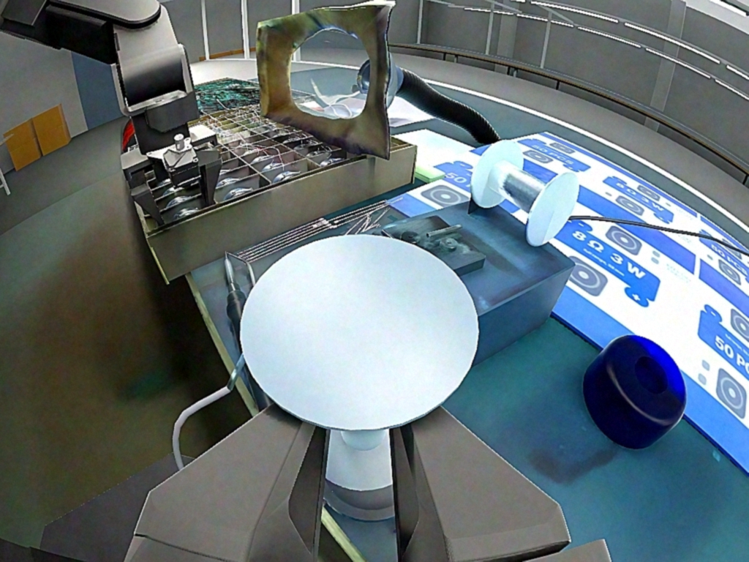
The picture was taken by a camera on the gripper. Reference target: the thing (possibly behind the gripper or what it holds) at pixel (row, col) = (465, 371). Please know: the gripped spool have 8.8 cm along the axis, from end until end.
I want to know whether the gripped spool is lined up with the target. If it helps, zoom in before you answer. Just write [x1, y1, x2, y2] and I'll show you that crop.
[140, 122, 580, 562]
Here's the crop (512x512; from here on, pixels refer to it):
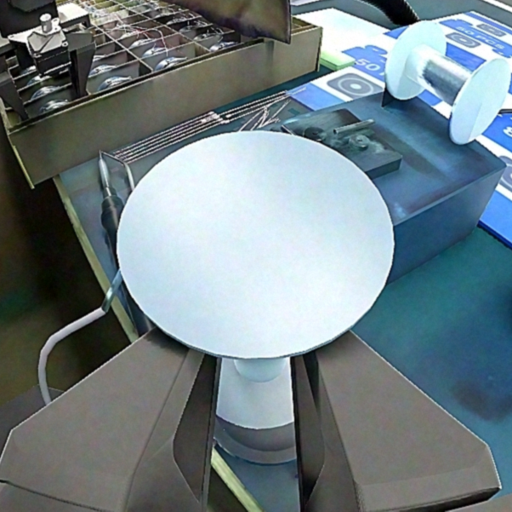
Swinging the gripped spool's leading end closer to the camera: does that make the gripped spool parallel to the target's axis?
Yes
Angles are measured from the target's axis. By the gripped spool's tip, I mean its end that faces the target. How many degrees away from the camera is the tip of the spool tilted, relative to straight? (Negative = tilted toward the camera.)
5°
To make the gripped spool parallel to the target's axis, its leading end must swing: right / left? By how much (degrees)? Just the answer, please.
0 deg
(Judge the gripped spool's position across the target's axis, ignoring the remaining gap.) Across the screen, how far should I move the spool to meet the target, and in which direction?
5.0 mm to the right
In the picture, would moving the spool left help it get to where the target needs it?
No
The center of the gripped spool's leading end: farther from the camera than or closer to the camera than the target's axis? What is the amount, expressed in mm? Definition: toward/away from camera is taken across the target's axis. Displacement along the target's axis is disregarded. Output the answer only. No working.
Closer, 6.6 mm
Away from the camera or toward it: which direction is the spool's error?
Toward the camera.
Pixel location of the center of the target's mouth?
[268, 399]
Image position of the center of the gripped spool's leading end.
[260, 359]
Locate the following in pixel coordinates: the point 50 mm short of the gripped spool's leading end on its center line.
[259, 305]
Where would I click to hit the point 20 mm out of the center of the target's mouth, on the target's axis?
[269, 389]
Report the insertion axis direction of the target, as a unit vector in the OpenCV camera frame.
[-0.03, 0.74, 0.68]
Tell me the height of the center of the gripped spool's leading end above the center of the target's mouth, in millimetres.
79.5 mm
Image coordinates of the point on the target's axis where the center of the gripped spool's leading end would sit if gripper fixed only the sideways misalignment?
[273, 344]
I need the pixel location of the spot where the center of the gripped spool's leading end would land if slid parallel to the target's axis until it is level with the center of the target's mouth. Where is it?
[259, 409]
